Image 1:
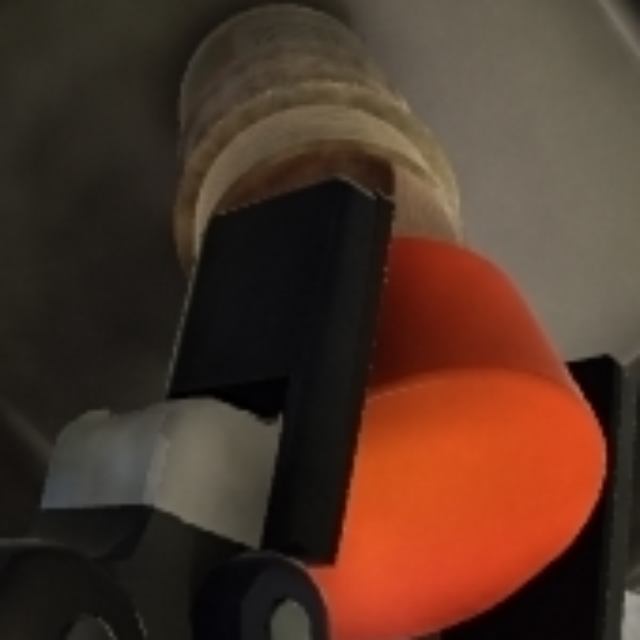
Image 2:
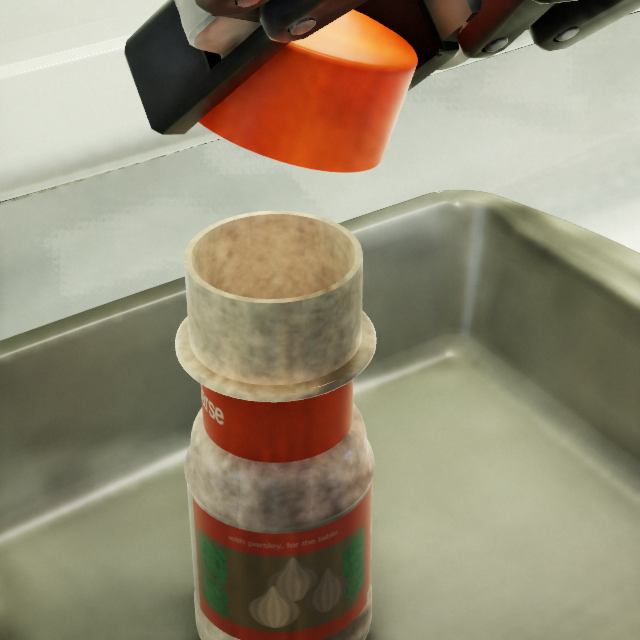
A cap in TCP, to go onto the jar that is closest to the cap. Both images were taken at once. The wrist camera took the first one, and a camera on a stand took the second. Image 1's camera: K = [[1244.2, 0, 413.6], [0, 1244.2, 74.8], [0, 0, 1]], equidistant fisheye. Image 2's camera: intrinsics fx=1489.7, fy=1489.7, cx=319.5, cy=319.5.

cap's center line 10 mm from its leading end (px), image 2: (296, 79)
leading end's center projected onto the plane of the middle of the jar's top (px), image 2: (284, 254)
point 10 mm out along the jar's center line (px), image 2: (272, 213)

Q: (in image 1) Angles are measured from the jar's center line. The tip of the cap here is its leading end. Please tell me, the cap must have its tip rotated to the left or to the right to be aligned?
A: To the right.

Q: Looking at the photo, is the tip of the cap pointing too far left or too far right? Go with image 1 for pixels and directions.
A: It's pointing too far left.
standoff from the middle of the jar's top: 31.1 mm

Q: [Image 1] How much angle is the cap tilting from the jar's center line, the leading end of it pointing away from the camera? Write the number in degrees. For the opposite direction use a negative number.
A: -19.6

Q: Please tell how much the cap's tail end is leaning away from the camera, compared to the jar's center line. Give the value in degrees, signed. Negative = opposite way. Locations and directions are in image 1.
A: 19.6
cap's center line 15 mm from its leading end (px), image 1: (396, 476)

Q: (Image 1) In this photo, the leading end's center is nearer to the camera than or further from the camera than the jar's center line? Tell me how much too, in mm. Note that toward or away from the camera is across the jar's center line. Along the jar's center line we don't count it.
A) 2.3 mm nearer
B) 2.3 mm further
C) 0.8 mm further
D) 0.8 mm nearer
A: B

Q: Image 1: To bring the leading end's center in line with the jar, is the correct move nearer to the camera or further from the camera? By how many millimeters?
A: 2.3 mm nearer
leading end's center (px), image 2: (281, 124)
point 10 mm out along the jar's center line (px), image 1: (341, 299)
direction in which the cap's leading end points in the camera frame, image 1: [-0.31, -0.48, 0.82]
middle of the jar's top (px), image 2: (273, 253)
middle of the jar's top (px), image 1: (333, 273)
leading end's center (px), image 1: (357, 384)

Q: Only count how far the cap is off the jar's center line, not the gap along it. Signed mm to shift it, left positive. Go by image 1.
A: -0.8 mm
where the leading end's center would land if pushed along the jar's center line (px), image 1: (332, 289)

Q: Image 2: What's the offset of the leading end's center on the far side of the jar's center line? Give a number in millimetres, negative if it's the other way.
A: -0.5

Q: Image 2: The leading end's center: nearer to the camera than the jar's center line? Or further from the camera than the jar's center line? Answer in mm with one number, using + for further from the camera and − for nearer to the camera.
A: -0.5

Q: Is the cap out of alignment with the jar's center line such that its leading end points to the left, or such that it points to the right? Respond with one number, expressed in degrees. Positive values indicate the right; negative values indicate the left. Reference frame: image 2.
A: -18.9

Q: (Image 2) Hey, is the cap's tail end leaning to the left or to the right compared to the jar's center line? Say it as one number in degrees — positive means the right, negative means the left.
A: 18.9
